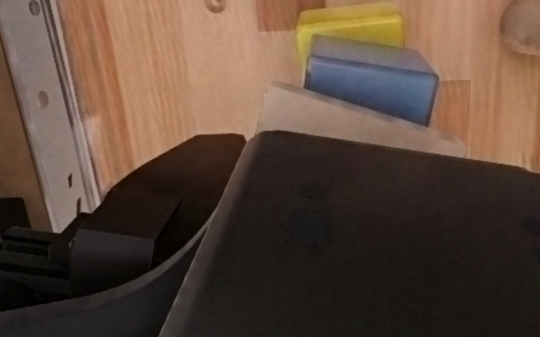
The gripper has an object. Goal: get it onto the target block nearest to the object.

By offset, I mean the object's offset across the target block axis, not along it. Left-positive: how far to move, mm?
-3.0 mm

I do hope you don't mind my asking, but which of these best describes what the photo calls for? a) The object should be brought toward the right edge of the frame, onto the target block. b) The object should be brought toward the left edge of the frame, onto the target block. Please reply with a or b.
a

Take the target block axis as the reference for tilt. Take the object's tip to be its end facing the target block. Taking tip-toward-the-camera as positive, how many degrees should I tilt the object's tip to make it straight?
7 degrees

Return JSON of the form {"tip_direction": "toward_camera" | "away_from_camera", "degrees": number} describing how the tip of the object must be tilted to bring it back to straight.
{"tip_direction": "toward_camera", "degrees": 7}

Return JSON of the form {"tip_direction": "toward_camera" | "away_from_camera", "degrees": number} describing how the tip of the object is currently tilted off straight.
{"tip_direction": "away_from_camera", "degrees": 7}

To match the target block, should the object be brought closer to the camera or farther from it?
Farther

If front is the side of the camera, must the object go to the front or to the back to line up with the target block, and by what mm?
To the back, 0.7 mm.

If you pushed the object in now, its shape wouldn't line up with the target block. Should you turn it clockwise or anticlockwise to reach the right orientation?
Turn it anticlockwise.

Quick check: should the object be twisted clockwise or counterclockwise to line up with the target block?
counterclockwise
